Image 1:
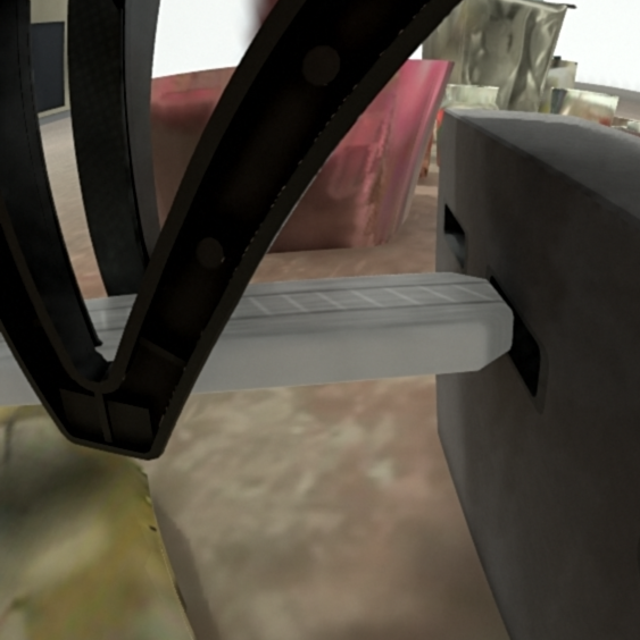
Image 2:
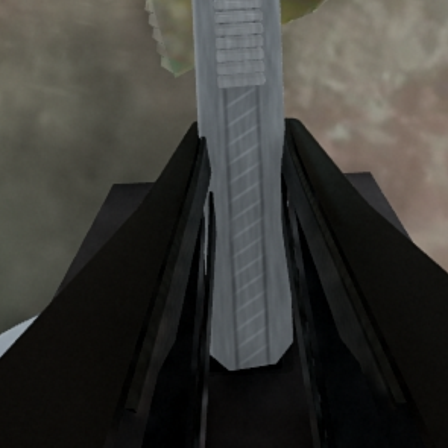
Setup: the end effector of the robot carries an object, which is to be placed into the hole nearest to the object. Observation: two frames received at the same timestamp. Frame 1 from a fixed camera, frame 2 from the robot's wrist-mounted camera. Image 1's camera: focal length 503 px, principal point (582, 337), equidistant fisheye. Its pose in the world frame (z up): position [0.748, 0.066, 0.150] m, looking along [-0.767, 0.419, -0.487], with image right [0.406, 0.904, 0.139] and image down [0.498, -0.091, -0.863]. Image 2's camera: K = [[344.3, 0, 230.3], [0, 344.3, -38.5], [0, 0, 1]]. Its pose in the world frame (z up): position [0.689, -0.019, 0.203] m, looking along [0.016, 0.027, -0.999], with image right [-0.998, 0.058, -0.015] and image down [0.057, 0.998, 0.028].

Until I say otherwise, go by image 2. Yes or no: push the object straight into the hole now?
No. Roll the object 6.2° clockwise, as seen from its tail end. Move the object 3 mm to the left and 1 mm further from the camera. Then push it straight in.

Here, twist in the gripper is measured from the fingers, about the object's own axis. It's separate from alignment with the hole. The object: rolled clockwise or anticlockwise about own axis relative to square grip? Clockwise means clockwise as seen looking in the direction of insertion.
anticlockwise
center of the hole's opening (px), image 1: (510, 330)
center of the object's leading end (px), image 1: (500, 313)
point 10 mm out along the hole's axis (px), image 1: (434, 337)
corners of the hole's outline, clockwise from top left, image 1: (490, 271), (541, 350), (535, 402), (487, 316)
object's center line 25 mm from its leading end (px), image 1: (311, 325)
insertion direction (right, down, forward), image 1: [0.90, -0.09, 0.42]
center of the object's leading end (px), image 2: (251, 355)
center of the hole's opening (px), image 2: (239, 353)
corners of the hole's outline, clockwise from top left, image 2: (198, 339), (280, 335), (284, 369), (195, 372)
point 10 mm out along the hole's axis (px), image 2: (237, 315)
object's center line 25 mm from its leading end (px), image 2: (247, 261)
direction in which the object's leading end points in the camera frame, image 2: [0.04, 1.00, 0.04]
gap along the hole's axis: 1 mm
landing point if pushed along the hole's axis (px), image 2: (251, 357)
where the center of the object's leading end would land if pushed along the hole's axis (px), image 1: (504, 313)

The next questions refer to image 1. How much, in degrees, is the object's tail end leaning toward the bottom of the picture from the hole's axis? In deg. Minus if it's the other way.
-1.3

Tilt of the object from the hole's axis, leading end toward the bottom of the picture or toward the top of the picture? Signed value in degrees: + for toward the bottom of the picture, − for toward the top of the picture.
1.3

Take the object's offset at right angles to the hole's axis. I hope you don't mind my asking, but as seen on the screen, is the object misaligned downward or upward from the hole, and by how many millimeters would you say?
Upward, 2 mm

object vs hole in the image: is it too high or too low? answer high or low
high
